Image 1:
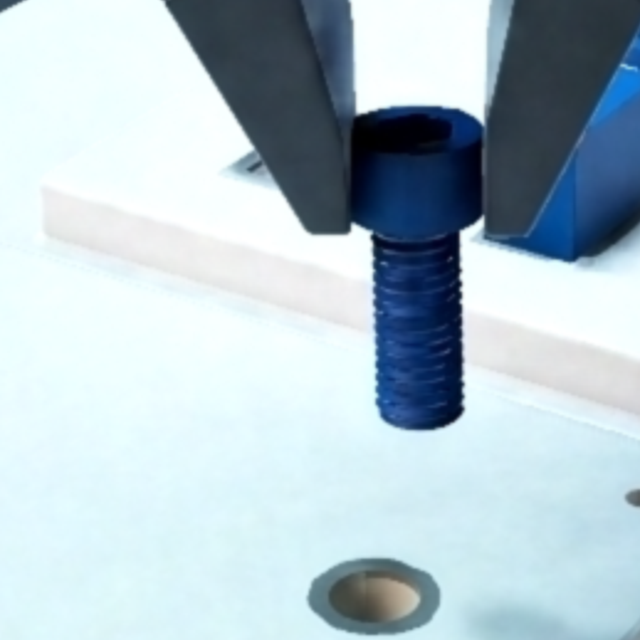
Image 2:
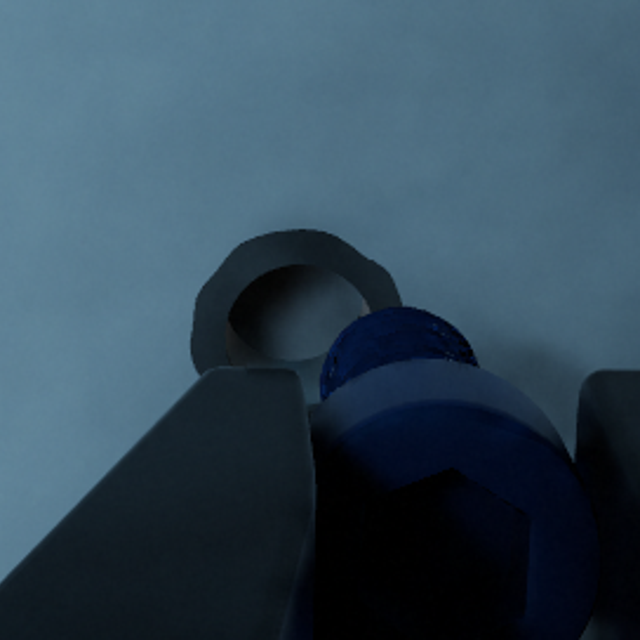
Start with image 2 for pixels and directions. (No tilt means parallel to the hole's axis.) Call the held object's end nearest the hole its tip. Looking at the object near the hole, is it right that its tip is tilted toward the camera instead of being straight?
No

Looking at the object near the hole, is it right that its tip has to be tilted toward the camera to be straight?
Yes

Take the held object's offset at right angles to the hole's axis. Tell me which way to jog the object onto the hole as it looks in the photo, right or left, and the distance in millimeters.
Left, 5 millimeters

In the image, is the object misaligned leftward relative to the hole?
No

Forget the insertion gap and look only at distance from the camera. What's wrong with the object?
Too close to the camera.

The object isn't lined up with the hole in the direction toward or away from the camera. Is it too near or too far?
Too near

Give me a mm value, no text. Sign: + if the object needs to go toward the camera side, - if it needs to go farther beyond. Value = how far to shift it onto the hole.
-2
